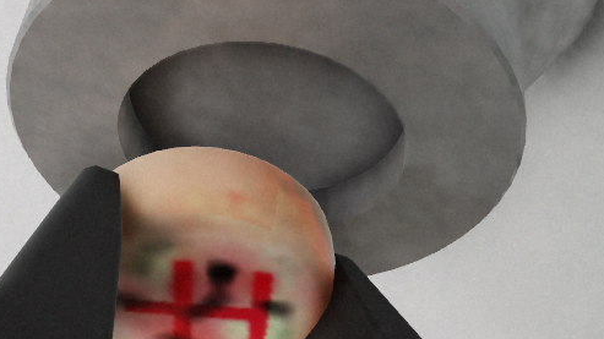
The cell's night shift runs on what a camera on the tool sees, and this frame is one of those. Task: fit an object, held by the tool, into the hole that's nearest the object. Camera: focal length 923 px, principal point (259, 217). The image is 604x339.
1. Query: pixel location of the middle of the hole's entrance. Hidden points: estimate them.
(260, 148)
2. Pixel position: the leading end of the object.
(206, 233)
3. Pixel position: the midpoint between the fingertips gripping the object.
(200, 254)
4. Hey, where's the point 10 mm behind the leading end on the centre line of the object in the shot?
(197, 306)
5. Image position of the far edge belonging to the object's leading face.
(196, 311)
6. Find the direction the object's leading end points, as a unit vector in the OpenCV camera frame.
[0.04, -0.70, 0.71]
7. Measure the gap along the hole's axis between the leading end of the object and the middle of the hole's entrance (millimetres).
9 mm
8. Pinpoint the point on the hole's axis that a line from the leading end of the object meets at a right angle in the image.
(251, 213)
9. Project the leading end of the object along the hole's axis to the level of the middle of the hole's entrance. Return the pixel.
(217, 170)
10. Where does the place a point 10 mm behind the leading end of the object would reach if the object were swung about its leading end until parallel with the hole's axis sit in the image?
(191, 315)
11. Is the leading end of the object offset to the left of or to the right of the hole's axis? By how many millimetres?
left, 4 mm
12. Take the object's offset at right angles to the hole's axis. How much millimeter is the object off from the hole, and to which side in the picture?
4 mm to the left
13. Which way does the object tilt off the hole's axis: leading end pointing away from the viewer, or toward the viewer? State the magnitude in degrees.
away, 9.7°
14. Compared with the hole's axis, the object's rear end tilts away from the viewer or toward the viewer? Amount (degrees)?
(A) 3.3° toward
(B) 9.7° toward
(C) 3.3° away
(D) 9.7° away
B
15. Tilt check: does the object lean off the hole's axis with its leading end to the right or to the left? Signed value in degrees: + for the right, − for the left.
-2.8
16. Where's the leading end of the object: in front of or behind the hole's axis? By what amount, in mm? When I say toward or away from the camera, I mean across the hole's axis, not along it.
behind, 5 mm
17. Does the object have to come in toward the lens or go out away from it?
in
